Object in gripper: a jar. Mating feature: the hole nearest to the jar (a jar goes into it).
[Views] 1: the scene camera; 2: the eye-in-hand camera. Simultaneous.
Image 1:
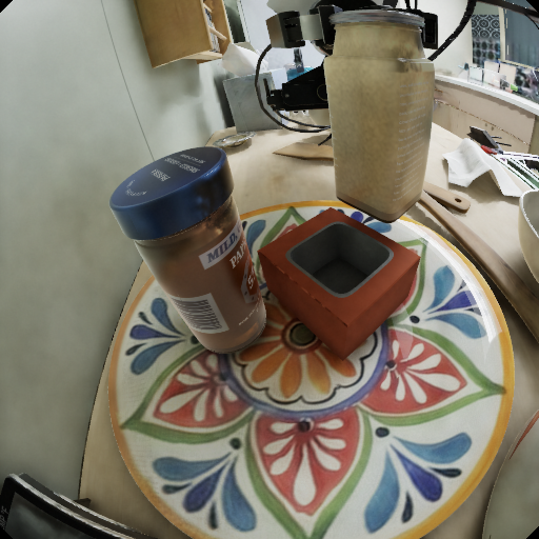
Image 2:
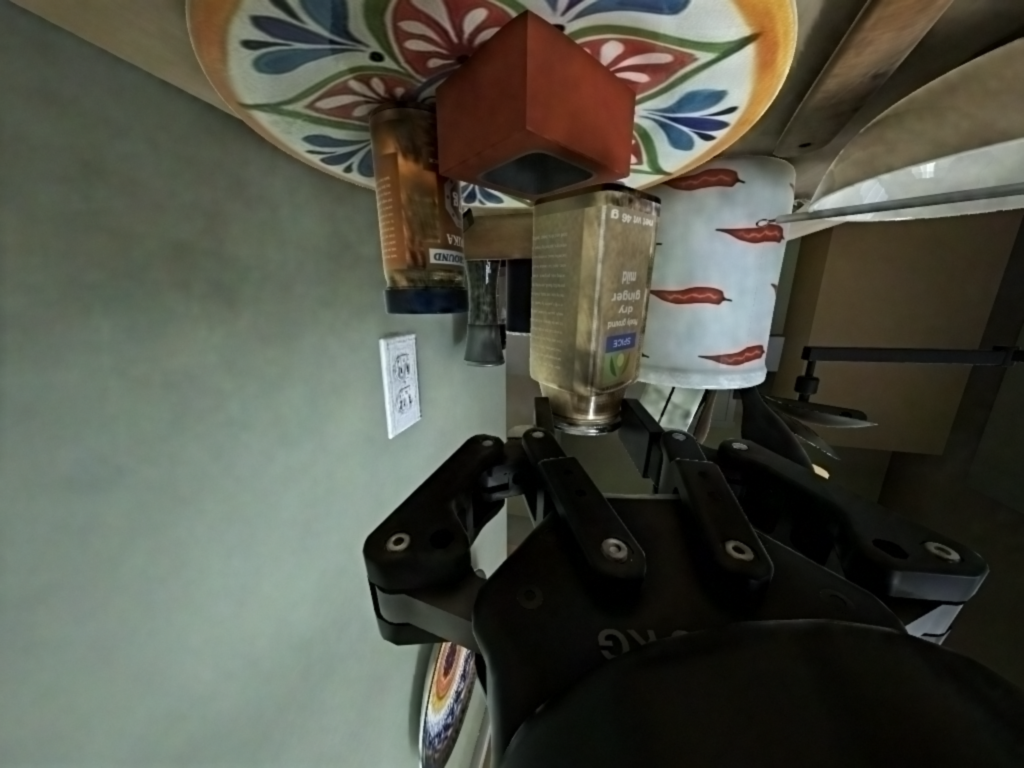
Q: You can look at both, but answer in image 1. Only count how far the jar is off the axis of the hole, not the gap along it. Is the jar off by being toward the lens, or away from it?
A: Away from the lens, 34 mm.

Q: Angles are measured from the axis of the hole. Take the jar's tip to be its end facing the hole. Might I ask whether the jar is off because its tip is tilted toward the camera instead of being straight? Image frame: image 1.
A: No

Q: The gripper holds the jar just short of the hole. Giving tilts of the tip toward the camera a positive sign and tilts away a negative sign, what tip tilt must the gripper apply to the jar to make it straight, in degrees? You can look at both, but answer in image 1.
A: +3.8°

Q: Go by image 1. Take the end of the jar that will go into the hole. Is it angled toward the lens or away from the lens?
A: Away from the lens

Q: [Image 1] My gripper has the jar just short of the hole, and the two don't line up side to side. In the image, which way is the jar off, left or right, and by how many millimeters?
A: Right, 22 mm
